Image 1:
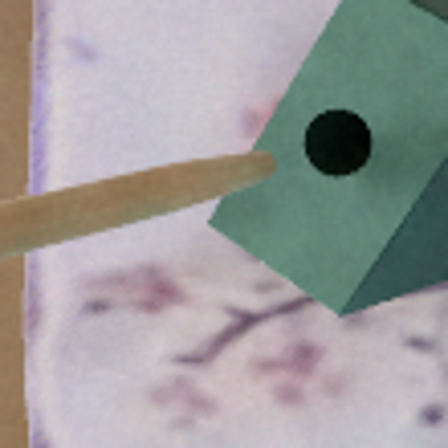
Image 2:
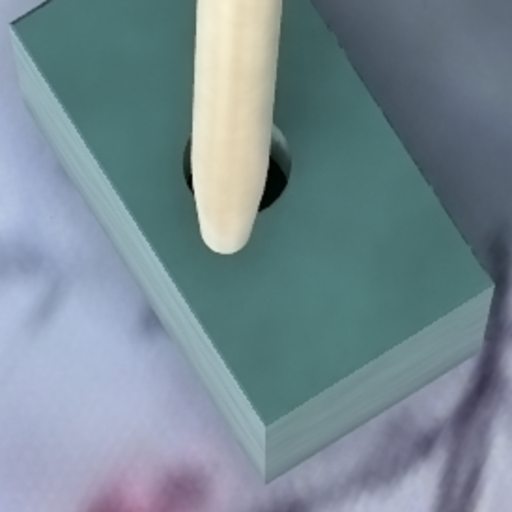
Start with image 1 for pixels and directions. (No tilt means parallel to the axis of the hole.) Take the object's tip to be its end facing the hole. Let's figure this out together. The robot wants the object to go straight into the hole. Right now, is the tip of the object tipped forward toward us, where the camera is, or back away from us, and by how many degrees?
Back away from us, 4 degrees.

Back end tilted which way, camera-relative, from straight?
Toward the camera.

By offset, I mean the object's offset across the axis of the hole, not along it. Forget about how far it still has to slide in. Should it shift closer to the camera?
Yes
